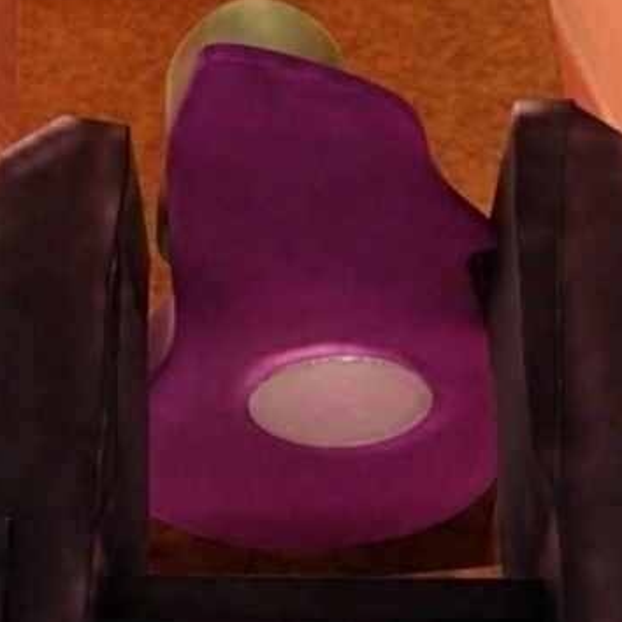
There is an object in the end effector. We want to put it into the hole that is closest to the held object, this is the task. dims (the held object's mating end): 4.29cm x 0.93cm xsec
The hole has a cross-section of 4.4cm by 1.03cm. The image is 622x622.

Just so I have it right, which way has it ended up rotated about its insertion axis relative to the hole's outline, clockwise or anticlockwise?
Clockwise

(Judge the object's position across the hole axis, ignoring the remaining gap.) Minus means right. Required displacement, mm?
-1 mm

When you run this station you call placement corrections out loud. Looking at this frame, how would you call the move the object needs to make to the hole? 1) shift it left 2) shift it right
2

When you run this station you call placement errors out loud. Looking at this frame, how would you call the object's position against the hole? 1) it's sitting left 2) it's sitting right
1

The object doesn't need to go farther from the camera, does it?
No, it doesn't.

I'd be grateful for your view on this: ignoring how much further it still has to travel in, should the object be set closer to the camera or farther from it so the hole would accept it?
closer
